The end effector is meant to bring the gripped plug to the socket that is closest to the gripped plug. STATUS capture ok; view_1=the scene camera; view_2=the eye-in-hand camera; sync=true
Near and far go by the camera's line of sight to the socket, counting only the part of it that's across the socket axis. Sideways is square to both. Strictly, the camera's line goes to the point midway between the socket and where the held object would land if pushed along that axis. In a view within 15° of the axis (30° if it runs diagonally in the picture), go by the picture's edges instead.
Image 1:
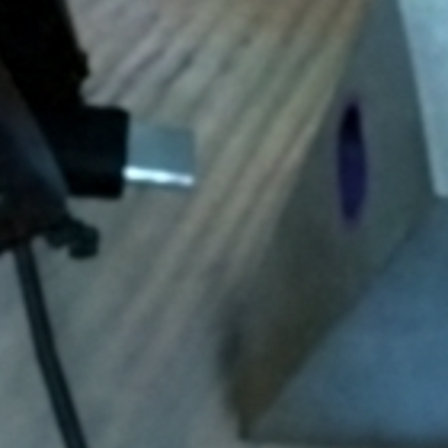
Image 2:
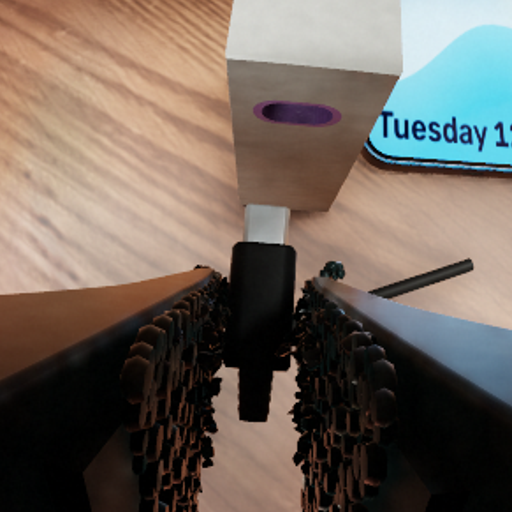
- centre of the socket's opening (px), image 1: x=350, y=160
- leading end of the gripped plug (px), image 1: x=194, y=160
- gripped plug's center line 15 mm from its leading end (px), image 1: x=61, y=148
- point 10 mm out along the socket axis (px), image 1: x=255, y=149
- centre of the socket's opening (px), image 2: x=297, y=114
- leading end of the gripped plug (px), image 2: x=267, y=207
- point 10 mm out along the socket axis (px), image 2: x=293, y=166
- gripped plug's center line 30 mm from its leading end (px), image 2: x=256, y=370
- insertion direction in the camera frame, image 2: [0.06, -0.92, 0.38]
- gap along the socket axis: 15.3 mm
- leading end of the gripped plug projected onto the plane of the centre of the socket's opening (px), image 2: x=274, y=130
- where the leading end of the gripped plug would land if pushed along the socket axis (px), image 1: x=326, y=174

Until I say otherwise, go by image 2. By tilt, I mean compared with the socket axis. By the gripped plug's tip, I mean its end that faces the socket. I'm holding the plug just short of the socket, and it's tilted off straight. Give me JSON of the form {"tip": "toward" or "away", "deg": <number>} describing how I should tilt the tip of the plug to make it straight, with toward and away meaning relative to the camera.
{"tip": "toward", "deg": 4}

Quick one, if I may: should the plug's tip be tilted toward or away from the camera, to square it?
Toward

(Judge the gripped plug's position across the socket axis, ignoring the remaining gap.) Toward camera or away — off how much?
8.7 mm away from the camera.

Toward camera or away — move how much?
8.7 mm toward the camera.

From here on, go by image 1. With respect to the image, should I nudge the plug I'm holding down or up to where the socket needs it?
up

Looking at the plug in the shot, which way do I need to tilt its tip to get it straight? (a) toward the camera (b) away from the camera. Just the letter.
a

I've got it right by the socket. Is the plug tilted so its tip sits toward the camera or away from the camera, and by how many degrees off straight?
Tip away from the camera, 3°
